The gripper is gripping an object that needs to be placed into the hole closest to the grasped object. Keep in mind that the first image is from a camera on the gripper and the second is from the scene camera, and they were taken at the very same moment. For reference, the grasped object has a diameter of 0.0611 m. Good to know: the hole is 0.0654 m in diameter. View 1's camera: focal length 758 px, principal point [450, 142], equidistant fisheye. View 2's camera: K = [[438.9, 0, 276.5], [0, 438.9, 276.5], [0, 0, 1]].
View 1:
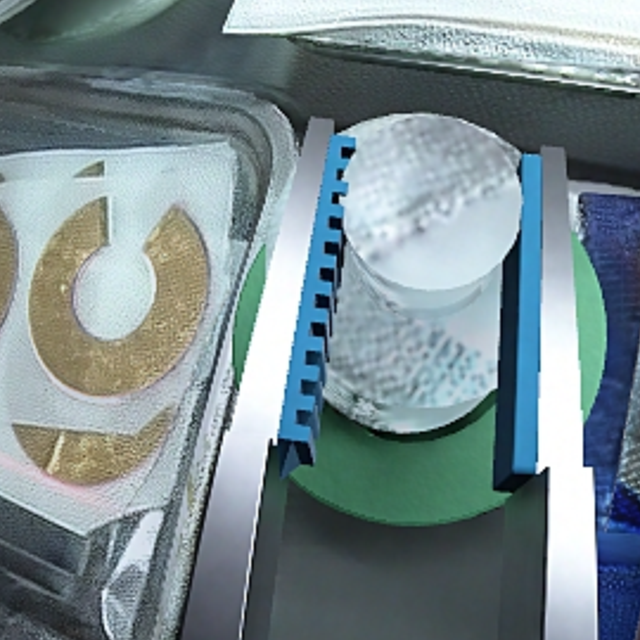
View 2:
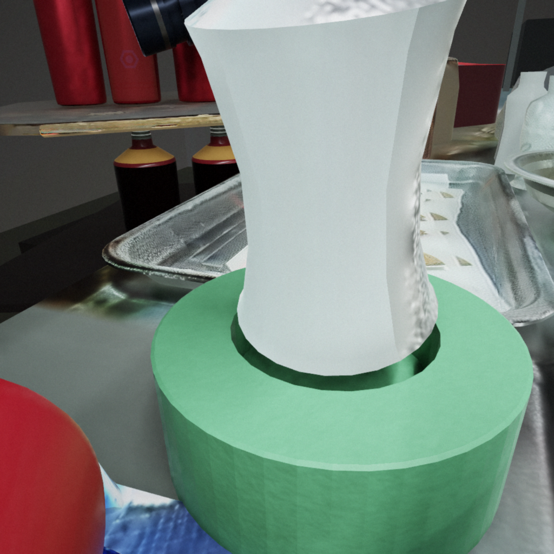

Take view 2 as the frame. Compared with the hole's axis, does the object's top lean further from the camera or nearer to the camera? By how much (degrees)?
nearer, 13°
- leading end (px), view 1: [404, 324]
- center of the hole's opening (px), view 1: [410, 331]
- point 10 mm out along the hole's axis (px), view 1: [404, 324]
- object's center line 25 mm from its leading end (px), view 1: [407, 308]
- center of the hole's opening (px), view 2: [332, 323]
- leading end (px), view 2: [334, 298]
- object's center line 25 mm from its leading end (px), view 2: [331, 230]
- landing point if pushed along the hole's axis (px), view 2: [333, 323]
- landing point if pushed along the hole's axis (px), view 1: [410, 331]
